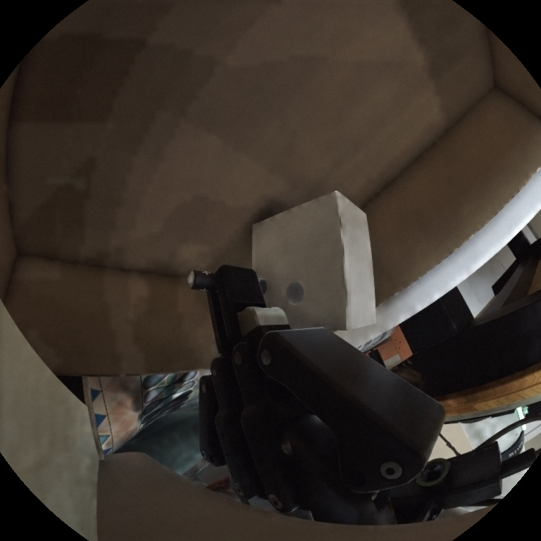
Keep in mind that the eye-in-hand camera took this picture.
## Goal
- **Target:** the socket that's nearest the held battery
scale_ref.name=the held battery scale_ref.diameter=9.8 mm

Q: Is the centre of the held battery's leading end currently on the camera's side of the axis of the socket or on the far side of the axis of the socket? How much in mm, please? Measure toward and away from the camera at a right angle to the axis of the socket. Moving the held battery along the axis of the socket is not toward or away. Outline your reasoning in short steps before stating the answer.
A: Leading end at (262, 287), socket at (294, 293)
Gap along the axis ≈ 13.2 mm
Pushed straight in, it lands at (278, 288)
Its miss has a component of 16.3 px away from the camera
Scale that way ≈ 1.26 px/mm
Offset = 16.3 / 1.26 = 12.9 mm
Answer: Far side, 12.9 mm
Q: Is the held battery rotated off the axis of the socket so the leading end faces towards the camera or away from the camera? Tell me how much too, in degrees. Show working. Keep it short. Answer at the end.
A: If it were straight, the held battery would be seen about 48° from end-on
It's seen about 53° from end-on
Its rear end leans 53 - 48 = 5° away from the camera, so its leading end points towards the camera
Answer: Towards, 5 degrees
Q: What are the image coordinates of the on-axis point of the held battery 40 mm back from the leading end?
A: (195, 279)
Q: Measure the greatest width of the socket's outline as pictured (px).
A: 23 px
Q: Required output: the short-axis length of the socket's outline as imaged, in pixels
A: 18 px
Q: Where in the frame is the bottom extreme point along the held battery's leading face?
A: (261, 295)
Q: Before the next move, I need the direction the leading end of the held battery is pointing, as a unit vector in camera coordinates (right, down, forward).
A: [0.77, 0.13, 0.62]
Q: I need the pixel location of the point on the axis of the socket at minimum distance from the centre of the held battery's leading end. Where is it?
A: (278, 292)
